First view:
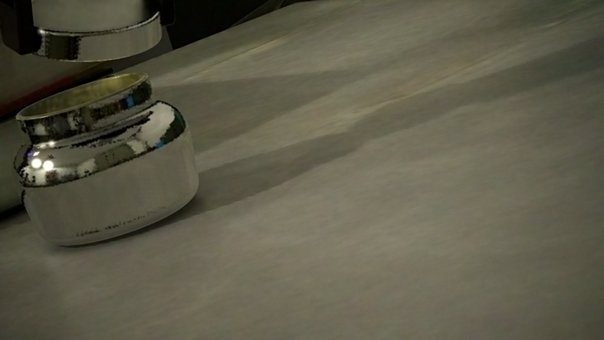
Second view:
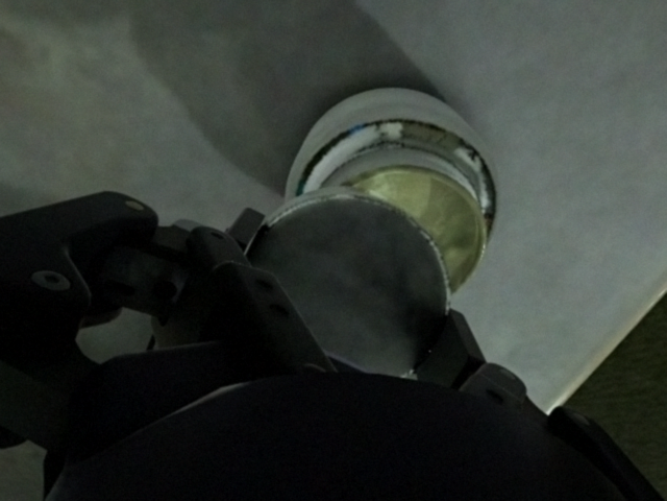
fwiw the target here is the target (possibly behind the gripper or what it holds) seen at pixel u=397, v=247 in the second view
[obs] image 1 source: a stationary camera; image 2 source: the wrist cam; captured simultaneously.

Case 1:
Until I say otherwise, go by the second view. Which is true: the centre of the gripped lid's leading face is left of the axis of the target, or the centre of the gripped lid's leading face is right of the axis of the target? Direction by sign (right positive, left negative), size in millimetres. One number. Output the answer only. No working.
-18.4

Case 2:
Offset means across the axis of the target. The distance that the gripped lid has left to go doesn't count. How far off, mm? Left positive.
18.4 mm

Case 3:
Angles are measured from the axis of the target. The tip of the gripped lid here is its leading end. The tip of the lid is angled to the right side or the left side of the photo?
It is angled to the left side.

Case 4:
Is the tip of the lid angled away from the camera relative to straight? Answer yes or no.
yes

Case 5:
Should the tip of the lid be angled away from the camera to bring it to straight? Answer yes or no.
no
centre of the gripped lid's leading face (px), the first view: (91, 37)
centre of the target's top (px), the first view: (81, 94)
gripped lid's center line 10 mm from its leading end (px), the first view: (89, 16)
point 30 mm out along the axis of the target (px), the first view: (60, 29)
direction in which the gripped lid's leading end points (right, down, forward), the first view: [0.00, 0.92, 0.40]
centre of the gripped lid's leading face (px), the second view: (342, 286)
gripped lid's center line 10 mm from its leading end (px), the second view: (343, 296)
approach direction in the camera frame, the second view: [0.02, -0.56, 0.83]
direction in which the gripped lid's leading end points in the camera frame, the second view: [0.01, -0.26, 0.97]
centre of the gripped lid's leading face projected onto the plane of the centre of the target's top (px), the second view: (343, 248)
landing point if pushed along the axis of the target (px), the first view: (105, 82)

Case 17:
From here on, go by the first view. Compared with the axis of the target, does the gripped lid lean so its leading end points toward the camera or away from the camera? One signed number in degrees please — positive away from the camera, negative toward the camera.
14

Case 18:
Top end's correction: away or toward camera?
away

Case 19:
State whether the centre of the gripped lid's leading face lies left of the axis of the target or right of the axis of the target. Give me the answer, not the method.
right
